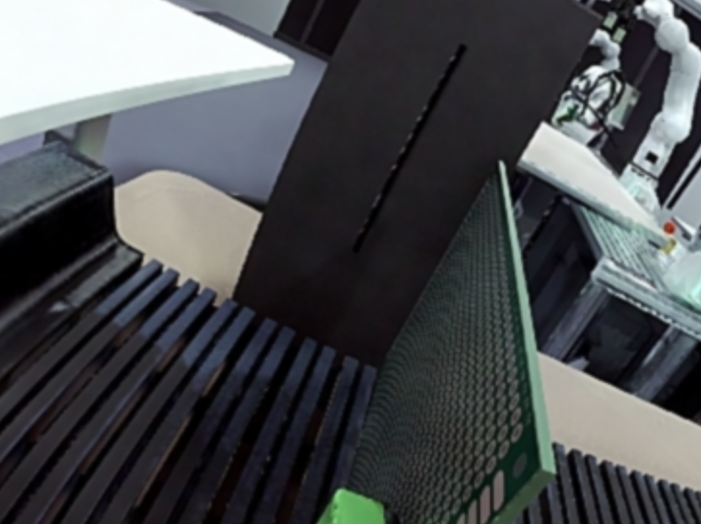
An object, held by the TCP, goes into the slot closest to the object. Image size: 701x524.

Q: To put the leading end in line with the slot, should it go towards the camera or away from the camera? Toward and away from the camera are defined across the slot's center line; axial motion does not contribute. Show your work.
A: Leading end at (436, 272), slot at (404, 153)
Gap along the axis ≈ 23.6 mm
Pushed straight in, it lands at (441, 244)
Its miss has a component of 77.1 px away from the camera
Scale that way ≈ 2.81 px/mm
Offset = 77.1 / 2.81 = 27.4 mm
Final answer: Towards
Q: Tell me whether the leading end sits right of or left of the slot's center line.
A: Right
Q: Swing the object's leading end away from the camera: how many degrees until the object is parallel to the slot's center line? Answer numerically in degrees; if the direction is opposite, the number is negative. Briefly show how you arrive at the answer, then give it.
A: Leading end at (436, 272)
50 mm back along its center line: (420, 361)
If it were straight, that would be at (423, 364)
The difference has a component of 1.7 px towards the camera
At about 3.61 px/mm, that's 1.7 / 3.61 = 0.5 mm
Its rear end leans asin(0.5 / 50) = 1° that way, so its leading end points away from the camera
Final answer: -1
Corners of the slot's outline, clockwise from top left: (460, 43), (467, 47), (357, 253), (351, 250)
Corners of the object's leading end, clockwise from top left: (498, 160), (503, 162), (385, 366), (381, 364)
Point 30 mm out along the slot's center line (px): (391, 176)
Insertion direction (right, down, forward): [0.01, -0.38, 0.93]
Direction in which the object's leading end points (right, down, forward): [0.02, -0.37, 0.93]
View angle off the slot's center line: 14°
